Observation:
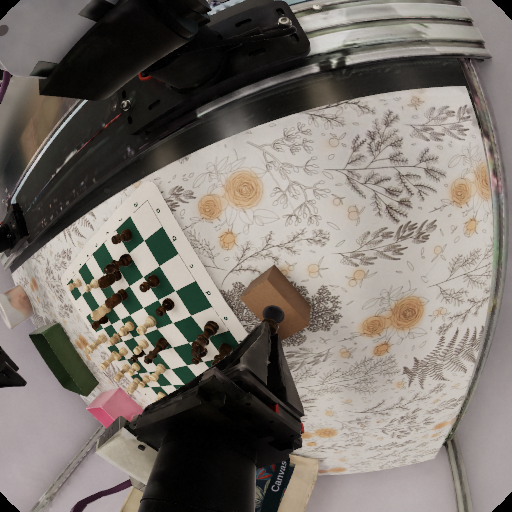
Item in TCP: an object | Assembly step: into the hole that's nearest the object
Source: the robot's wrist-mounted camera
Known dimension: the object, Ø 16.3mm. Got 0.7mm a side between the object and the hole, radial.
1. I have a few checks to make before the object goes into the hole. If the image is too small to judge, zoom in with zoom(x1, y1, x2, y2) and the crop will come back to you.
zoom(240, 260, 340, 360)
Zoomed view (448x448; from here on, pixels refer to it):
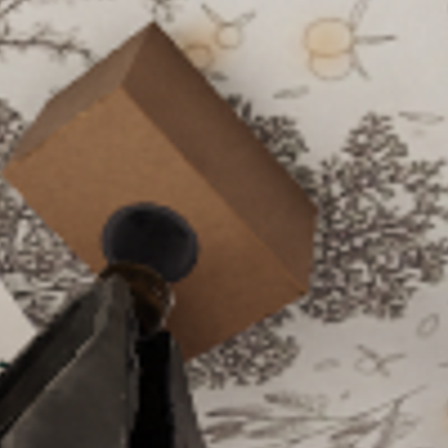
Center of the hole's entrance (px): (149, 245)
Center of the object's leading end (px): (133, 291)
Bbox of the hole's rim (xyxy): [109, 210, 190, 279]
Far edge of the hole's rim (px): (138, 276)
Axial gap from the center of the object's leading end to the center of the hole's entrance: 16.6 mm
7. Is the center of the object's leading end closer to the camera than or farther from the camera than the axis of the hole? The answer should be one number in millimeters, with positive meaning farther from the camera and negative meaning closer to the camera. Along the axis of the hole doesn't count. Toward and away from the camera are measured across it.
0.2
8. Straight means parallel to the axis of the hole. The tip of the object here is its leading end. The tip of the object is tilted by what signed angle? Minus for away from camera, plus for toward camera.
+9°
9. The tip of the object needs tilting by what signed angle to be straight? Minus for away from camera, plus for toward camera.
-9°
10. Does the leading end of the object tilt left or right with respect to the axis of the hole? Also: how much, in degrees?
2 deg right
